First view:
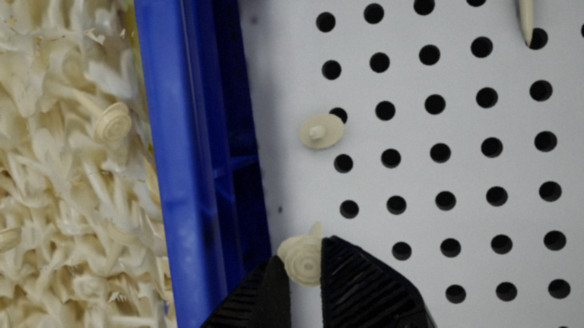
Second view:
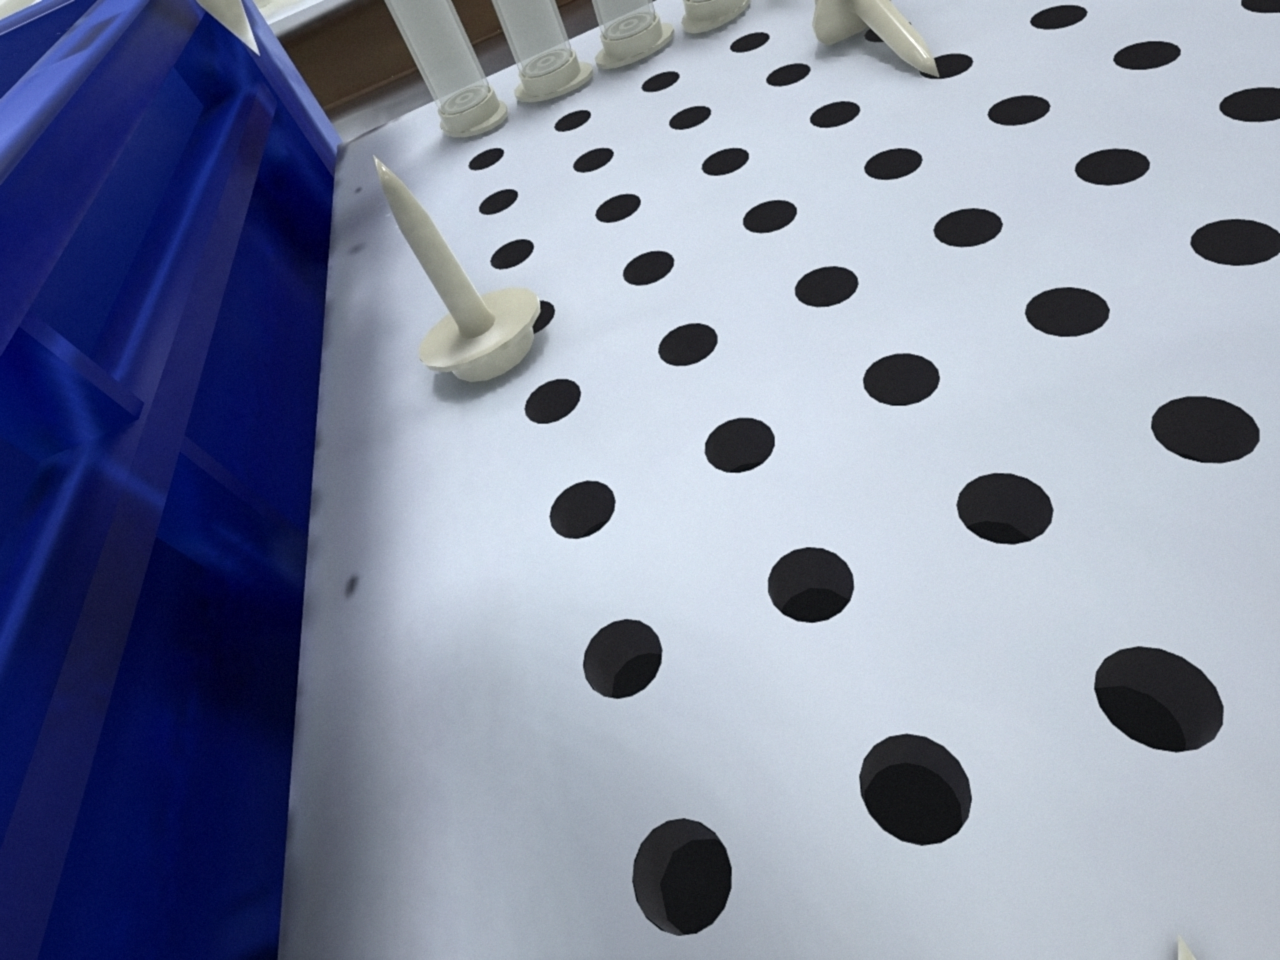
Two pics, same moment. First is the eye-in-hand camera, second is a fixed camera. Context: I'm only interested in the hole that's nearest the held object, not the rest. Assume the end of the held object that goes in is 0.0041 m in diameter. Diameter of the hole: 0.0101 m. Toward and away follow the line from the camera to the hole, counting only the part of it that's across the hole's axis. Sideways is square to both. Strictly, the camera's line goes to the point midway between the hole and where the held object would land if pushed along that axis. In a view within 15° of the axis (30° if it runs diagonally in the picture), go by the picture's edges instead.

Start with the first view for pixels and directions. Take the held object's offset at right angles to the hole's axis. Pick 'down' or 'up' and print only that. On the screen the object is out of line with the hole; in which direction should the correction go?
down

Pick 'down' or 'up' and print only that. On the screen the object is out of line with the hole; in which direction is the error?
up

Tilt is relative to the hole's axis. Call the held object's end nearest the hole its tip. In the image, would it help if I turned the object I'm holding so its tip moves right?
Yes

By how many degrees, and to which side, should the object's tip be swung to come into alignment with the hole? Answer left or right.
4 degrees, right

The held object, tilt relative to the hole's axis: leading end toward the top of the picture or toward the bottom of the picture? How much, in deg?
Up, 12°

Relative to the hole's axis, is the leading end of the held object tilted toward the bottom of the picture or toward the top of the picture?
Up

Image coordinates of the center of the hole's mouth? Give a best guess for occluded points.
(349, 209)

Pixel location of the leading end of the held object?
(318, 219)

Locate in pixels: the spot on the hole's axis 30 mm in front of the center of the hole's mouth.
(342, 222)

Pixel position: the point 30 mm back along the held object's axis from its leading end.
(311, 254)

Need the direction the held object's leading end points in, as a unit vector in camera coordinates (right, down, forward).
[0.14, -0.32, 0.94]

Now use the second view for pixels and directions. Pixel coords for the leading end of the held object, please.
(260, 56)

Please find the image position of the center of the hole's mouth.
(582, 508)

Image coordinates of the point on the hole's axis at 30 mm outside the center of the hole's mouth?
(489, 361)

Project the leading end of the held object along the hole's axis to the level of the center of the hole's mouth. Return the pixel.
(541, 477)

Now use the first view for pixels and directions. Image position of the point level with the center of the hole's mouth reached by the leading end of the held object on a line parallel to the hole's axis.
(338, 193)

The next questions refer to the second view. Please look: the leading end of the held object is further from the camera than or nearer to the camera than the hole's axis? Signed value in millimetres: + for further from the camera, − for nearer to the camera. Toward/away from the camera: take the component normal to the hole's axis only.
9.9

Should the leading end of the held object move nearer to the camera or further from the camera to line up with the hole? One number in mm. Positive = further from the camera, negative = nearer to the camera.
-9.9
